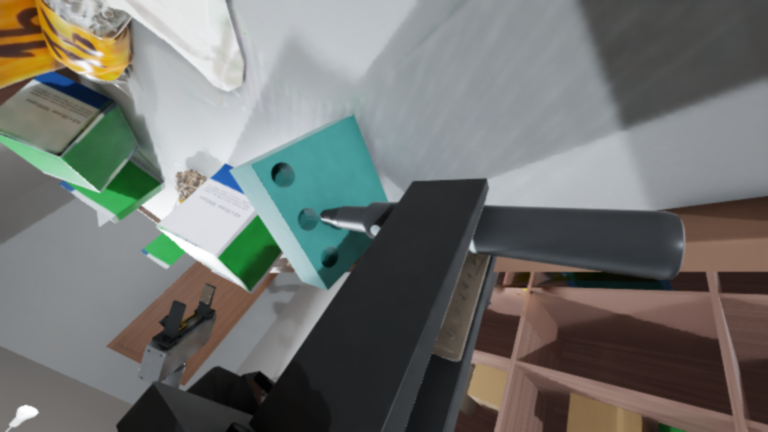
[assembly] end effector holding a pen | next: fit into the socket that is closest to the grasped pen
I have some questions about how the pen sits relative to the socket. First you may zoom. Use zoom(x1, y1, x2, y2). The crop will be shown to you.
zoom(260, 170, 360, 270)
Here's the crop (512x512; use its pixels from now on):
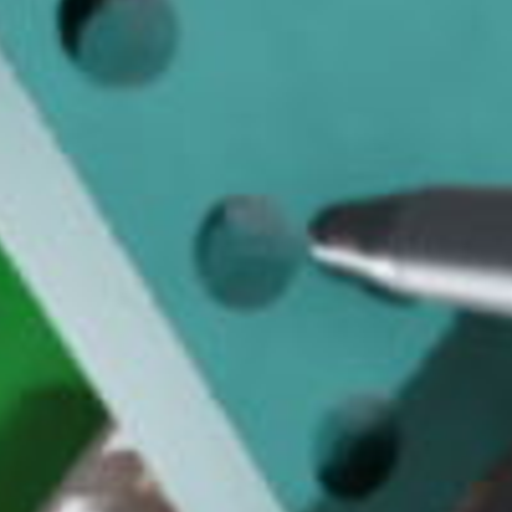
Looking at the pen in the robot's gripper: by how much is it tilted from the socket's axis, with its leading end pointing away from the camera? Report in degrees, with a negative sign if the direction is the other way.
-4
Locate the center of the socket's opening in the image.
(248, 252)
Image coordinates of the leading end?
(311, 231)
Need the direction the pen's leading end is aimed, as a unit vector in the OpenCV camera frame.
[-0.79, -0.06, 0.61]
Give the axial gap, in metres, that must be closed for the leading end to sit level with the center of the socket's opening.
0.0103 m
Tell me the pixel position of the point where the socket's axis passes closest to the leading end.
(306, 255)
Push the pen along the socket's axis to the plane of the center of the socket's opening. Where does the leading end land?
(252, 229)
